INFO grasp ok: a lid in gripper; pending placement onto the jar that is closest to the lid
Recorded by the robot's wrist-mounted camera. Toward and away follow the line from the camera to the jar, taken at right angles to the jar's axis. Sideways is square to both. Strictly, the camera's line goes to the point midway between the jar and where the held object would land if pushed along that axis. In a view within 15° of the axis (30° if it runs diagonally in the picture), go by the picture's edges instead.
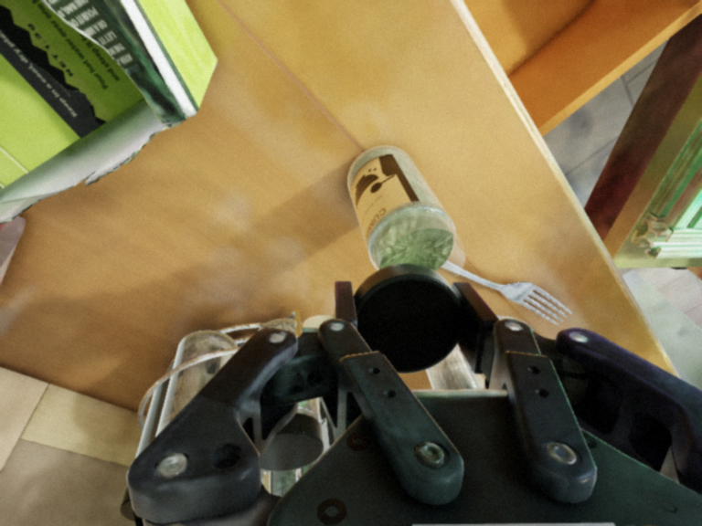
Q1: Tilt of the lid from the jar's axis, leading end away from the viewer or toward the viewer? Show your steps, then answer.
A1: Leading end at x=403, y=312
10 mm back along its center line: x=407, y=324
If it were straight, that would be at x=409, y=330
The difference has a component of 5.1 px toward the viewer
At about 1.63 px/mm, that's 5.1 / 1.63 = 3.1 mm
Its back end leans asin(3.1 / 10) = 18° that way, so its leading end points away from the viewer
Final answer: Away
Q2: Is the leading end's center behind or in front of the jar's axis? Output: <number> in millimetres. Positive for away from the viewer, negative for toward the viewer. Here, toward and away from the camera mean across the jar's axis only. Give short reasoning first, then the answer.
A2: Leading end at x=403, y=312, jar at x=415, y=250
Gap along the axis ≈ 29.1 mm
Pushed straight on, it lands at x=387, y=269
Its miss has a component of 7.9 px away from the viewer
Scale that way ≈ 1.59 px/mm
Offset = 7.9 / 1.59 = 5.0 mm
Final answer: 5.0
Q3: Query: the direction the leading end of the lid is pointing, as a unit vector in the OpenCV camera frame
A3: [-0.04, -0.36, 0.93]
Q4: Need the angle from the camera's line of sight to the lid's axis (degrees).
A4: 30°
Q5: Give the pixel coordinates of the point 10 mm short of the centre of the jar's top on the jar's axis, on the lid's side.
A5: x=421, y=263
